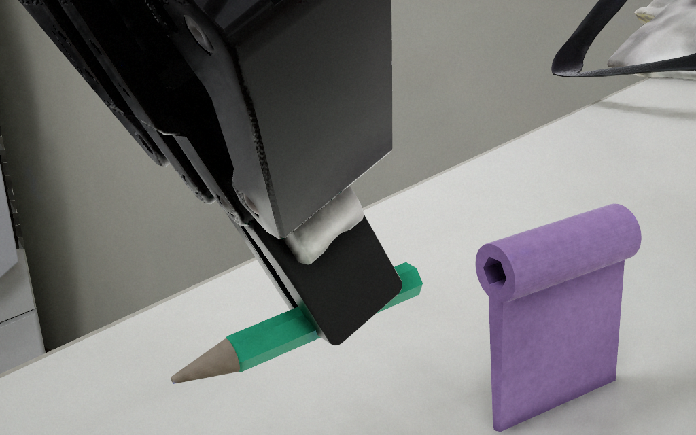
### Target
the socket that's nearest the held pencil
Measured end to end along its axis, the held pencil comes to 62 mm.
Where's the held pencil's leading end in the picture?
(413, 277)
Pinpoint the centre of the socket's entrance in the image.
(494, 273)
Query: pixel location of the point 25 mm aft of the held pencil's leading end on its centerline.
(323, 316)
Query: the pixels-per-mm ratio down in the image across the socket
3.9
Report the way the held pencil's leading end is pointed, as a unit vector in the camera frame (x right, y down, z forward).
[0.85, -0.32, 0.41]
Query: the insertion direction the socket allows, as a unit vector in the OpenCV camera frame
[0.85, -0.23, 0.48]
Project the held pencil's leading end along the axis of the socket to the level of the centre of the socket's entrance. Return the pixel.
(501, 249)
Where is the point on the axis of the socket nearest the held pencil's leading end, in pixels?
(408, 302)
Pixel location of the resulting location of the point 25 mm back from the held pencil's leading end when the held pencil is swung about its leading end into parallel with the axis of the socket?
(323, 307)
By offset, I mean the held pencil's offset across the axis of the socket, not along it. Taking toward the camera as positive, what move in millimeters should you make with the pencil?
-6.1 mm
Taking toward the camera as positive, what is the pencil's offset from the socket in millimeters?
6.1 mm
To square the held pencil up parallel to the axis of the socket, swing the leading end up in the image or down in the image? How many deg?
4° down
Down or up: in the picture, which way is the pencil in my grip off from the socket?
up
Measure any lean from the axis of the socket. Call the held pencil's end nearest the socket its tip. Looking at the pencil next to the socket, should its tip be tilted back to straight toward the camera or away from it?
Its tip should be tilted back away from the camera.
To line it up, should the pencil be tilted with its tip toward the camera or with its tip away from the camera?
Tilt it 4° with its tip away from the camera.
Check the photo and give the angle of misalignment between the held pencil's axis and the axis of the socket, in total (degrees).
6
